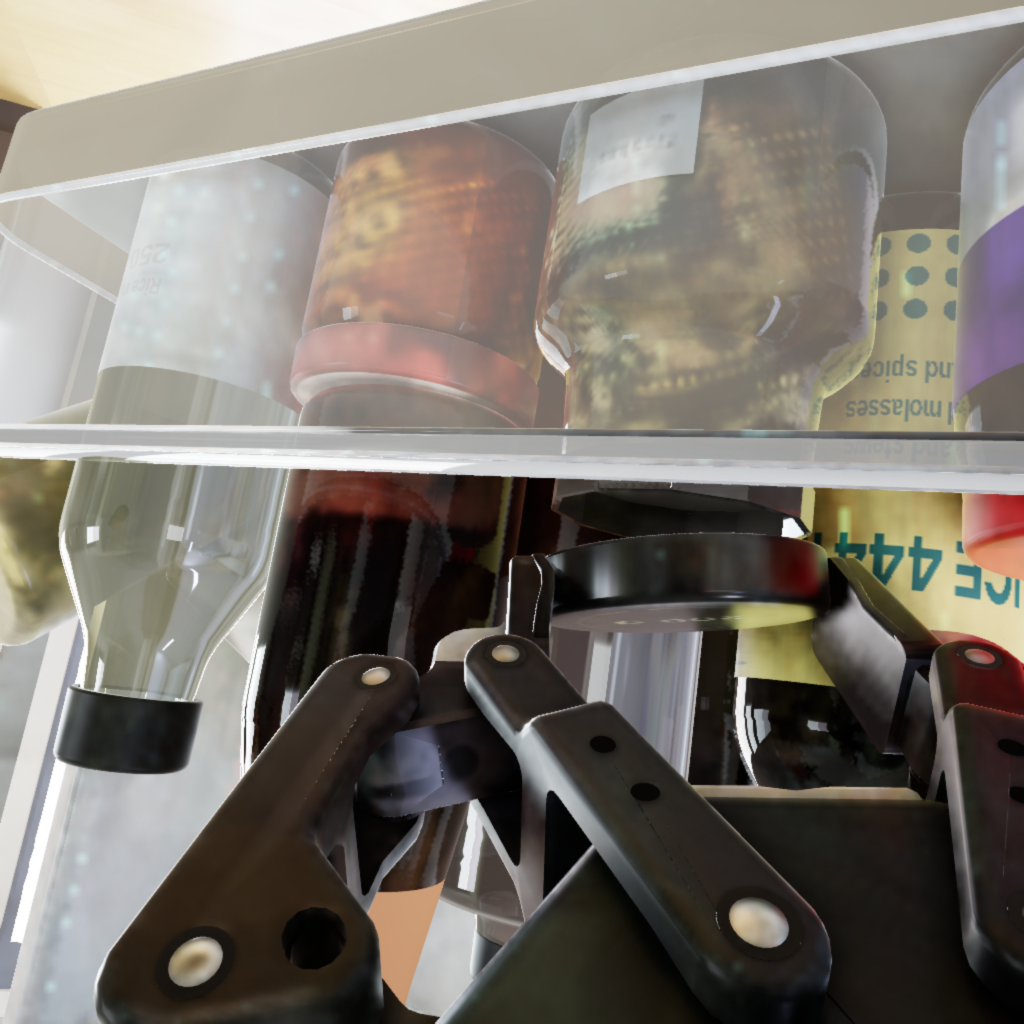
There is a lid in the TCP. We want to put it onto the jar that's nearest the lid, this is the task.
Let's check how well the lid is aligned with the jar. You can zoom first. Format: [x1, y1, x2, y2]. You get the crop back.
[450, 360, 940, 850]
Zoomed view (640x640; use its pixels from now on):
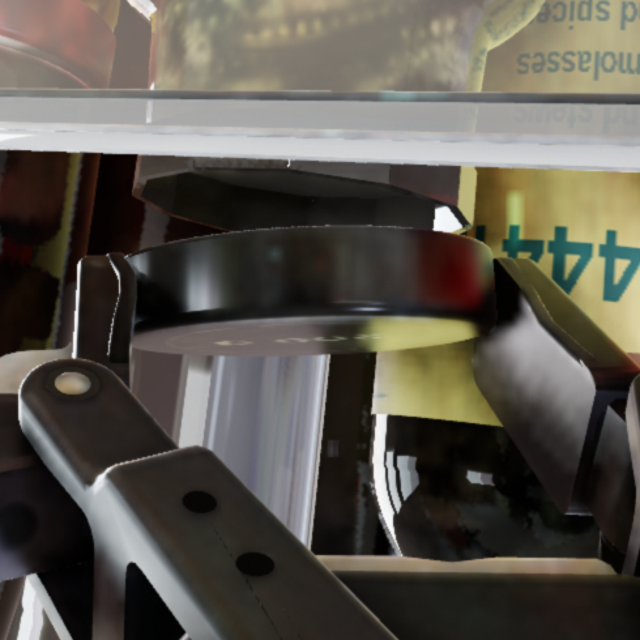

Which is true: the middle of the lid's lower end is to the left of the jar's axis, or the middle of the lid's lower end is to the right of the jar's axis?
right

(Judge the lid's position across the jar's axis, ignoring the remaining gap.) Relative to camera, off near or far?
Far

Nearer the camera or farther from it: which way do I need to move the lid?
Nearer the camera.

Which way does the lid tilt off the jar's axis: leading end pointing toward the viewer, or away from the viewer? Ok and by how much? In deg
away, 1°
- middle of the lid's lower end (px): [295, 264]
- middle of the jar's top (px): [294, 212]
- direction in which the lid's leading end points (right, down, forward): [-0.01, -0.97, 0.24]
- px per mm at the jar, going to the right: 6.5
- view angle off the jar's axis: 78°
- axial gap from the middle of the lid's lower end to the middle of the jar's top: 7 mm
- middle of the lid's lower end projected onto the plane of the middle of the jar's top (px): [300, 218]
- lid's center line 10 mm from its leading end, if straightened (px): [287, 326]
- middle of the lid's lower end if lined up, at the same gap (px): [289, 259]
